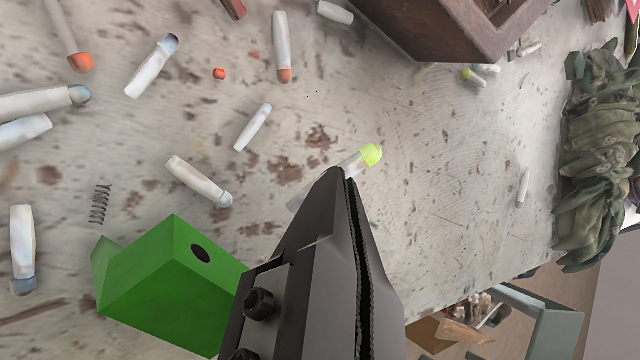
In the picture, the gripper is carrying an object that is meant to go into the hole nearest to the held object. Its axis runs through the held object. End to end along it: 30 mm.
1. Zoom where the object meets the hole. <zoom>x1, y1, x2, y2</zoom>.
<zoom>150, 100, 400, 350</zoom>
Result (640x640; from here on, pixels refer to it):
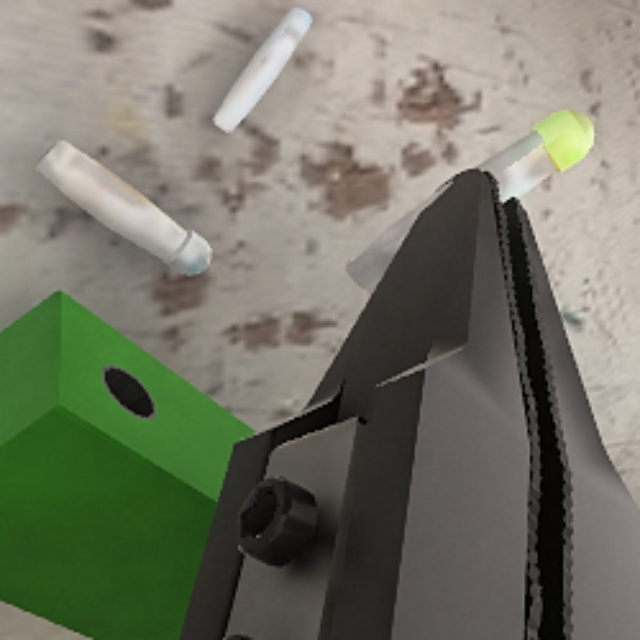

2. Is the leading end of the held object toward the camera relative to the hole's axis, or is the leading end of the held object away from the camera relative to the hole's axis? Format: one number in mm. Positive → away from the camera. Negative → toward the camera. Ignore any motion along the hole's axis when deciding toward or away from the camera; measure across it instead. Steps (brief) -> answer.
Leading end at [355, 280], hole at [129, 392]
Gap along the axis ≈ 26.6 mm
Pushed straight in, it lands at [162, 418]
Its miss has a component of 11.2 px away from the camera
Scale that way ≈ 4.31 px/mm
Offset = 11.2 / 4.31 = 2.6 mm
=> 2.6

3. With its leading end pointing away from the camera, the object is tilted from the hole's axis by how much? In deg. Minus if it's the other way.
1

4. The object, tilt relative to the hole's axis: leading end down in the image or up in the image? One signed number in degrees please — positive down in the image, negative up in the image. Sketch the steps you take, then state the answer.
Leading end at [355, 280]
30 mm back along its center line: [588, 120]
If it were straight, that would be at [585, 116]
The difference has a component of 4.5 px down in the image
At about 9.54 px/mm, that's 4.5 / 9.54 = 0.5 mm
Its back end leans asin(0.5 / 30) = 1° that way, so its leading end points up in the image
=> -1
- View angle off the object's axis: 78 degrees
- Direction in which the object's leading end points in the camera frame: [-0.82, 0.57, 0.10]
